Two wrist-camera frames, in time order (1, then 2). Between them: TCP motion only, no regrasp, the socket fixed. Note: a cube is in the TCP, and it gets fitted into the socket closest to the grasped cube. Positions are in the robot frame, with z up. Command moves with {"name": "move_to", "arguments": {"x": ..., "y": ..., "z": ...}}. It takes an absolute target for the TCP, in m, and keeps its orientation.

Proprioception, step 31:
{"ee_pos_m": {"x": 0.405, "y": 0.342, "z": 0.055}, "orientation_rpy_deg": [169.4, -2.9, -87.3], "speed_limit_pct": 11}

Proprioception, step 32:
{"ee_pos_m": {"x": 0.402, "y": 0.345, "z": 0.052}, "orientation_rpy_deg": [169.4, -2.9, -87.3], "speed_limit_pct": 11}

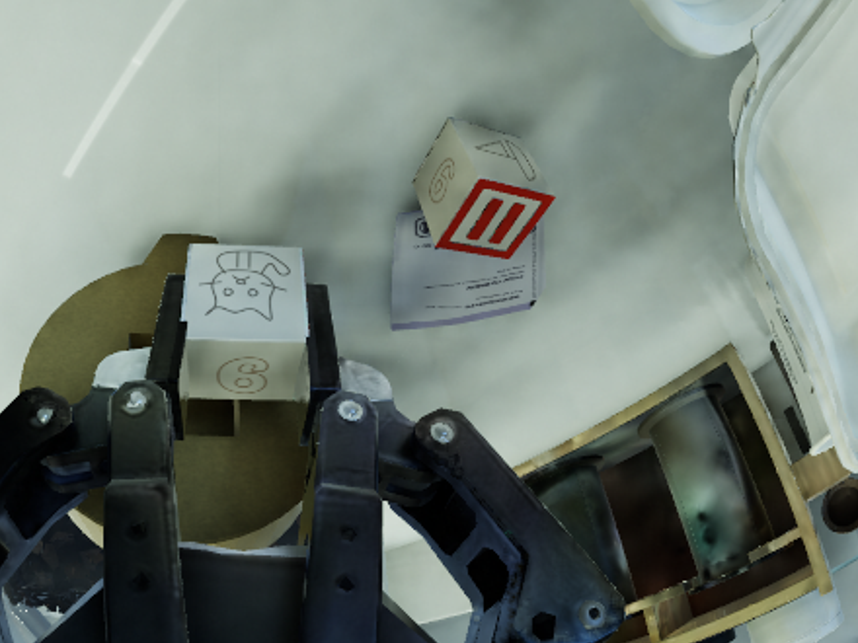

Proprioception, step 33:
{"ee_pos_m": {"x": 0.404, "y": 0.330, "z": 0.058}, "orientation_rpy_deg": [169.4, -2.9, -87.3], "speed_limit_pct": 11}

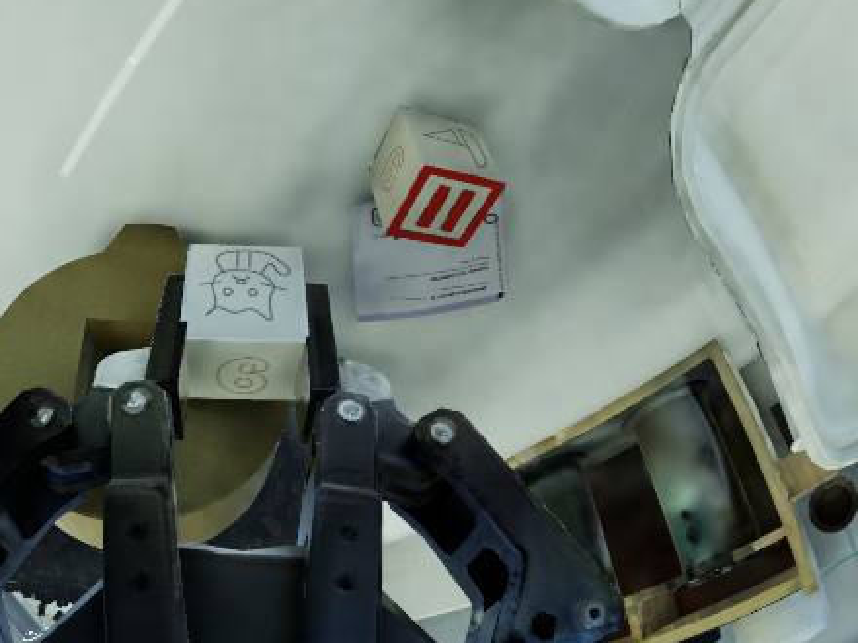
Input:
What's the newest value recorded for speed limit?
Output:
11%
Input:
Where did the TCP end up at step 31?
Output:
{"x": 0.405, "y": 0.342, "z": 0.055}
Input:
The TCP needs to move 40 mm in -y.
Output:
{"name": "move_to", "arguments": {"x": 0.404, "y": 0.290, "z": 0.058}}
